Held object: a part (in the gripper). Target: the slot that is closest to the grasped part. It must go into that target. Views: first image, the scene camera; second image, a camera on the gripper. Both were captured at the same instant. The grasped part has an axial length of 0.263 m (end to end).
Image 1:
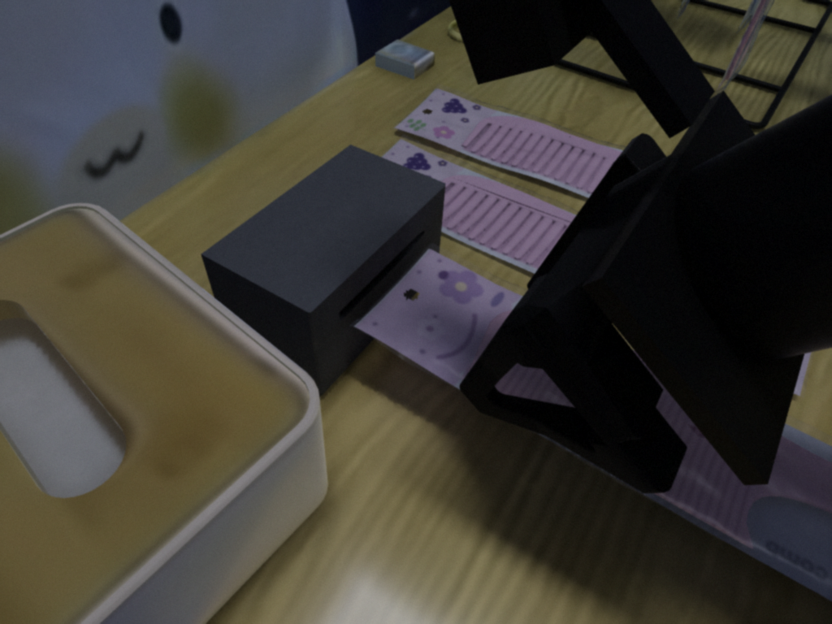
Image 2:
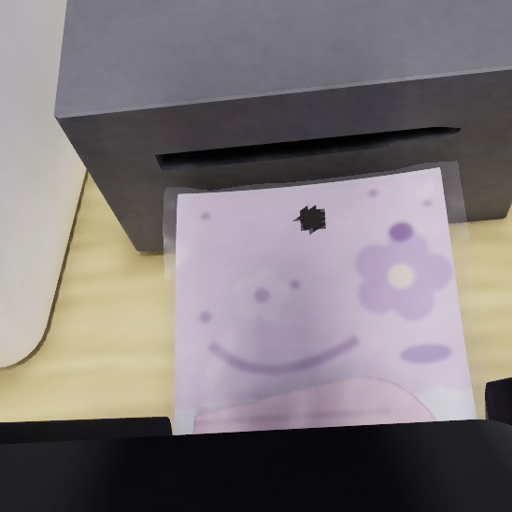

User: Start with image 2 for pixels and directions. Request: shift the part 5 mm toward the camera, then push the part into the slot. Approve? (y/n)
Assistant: Yes. It's already straight, so go ahead.

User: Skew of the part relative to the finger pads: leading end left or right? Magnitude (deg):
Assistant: 1 degree left
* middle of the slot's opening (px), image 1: [385, 271]
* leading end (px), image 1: [392, 282]
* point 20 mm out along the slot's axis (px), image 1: [423, 290]
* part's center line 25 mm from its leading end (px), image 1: [440, 307]
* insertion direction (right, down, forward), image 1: [-0.84, -0.42, 0.34]
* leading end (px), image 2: [308, 175]
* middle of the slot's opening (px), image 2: [306, 148]
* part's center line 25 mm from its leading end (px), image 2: [317, 277]
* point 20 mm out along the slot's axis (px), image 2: [312, 227]
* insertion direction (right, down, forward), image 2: [-0.04, -0.92, 0.39]
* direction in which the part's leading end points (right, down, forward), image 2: [-0.05, -0.93, 0.37]
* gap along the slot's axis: 4 mm
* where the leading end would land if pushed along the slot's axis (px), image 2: [307, 161]
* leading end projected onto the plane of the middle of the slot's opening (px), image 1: [385, 279]

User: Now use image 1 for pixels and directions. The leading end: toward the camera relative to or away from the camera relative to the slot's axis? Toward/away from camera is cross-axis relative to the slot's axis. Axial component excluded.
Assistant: away

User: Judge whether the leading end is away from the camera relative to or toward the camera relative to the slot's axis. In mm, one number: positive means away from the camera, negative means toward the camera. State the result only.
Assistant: 4
